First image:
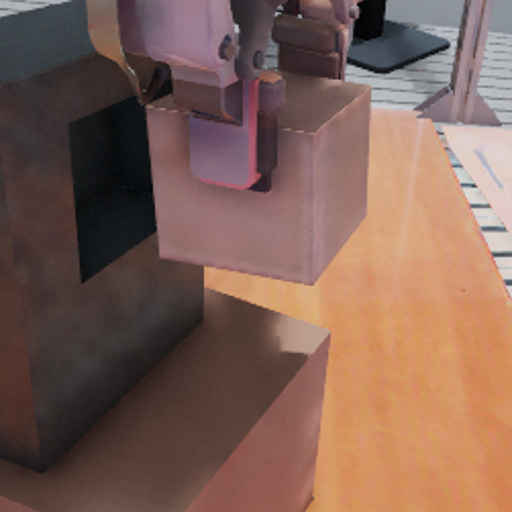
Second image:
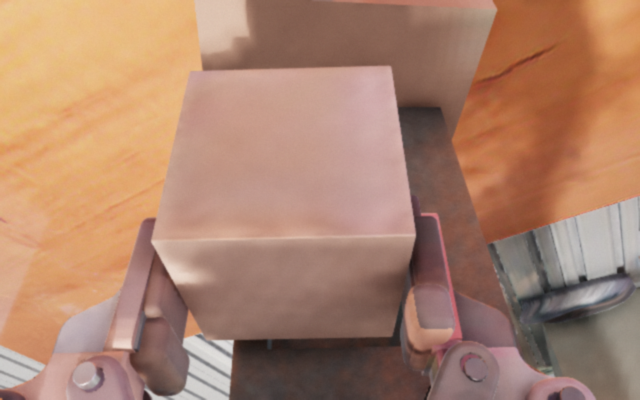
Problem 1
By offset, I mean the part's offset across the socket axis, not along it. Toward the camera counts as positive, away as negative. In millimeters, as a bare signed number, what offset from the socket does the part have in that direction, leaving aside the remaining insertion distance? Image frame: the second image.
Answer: 4.5
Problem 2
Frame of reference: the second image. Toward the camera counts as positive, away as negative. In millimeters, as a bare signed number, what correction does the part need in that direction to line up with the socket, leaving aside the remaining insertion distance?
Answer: -4.5
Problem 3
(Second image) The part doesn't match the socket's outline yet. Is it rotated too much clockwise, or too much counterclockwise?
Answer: It's rotated too much clockwise.
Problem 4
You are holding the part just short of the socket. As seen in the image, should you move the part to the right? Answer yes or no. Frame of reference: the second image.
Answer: Yes
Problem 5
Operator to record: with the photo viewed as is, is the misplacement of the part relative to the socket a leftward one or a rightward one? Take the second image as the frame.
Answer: Leftward
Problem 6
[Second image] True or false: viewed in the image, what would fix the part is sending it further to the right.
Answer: True
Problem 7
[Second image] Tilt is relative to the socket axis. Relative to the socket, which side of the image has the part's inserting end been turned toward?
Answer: Right
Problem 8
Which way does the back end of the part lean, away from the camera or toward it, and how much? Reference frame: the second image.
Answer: Toward the camera, 5.8 degrees.
